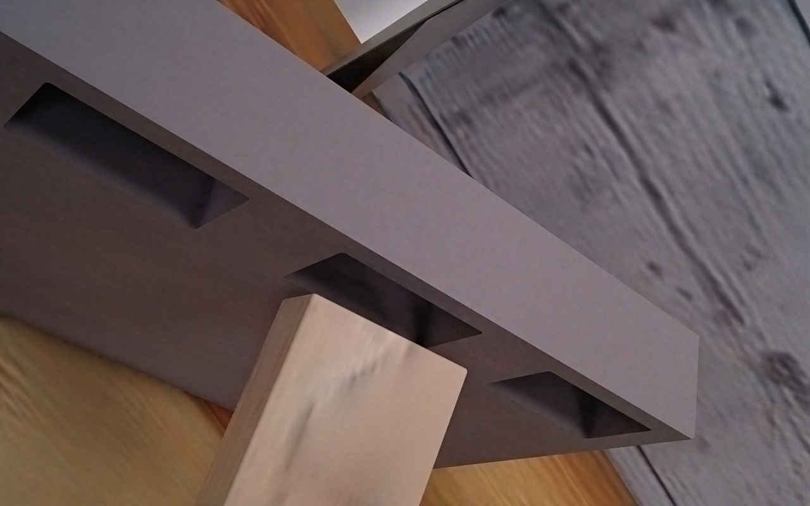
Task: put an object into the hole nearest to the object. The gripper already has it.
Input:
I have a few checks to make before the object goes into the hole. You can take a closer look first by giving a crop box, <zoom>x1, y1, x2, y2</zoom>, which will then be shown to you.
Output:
<zoom>100, 76, 530, 506</zoom>
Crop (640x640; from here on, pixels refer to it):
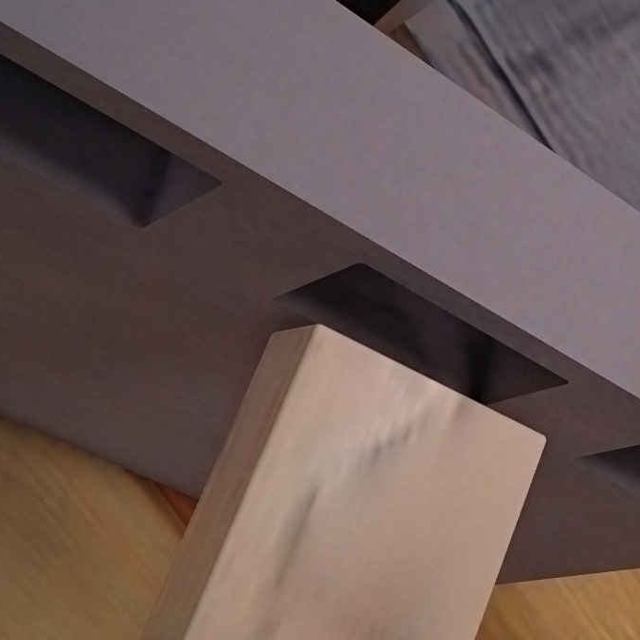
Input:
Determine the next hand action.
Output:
Tilt the object's tail end 9 degrees to the right and 11 degrees toward the viewer, pivoting on its leading end. Twist it 10 degrees clockwise, as seen from its tail end. Move the object 1.9 mm away from the viewer. Then slide it straight in.
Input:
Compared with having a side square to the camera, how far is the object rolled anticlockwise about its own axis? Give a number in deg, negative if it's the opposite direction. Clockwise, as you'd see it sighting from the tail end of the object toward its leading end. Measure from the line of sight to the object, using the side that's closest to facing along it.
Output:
-22
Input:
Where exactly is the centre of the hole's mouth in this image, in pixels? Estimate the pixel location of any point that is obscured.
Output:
(423,341)
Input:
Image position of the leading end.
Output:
(409,382)
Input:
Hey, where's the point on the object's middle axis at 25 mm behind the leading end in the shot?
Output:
(320,605)
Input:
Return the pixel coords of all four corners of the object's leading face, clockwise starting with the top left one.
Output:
(271,330), (319,320), (550,436), (487,435)
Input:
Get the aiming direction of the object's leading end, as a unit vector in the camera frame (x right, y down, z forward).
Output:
[0.36, -0.89, 0.29]
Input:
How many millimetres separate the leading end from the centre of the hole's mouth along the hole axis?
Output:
6.0 mm
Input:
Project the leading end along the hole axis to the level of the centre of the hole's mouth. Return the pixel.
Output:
(421,333)
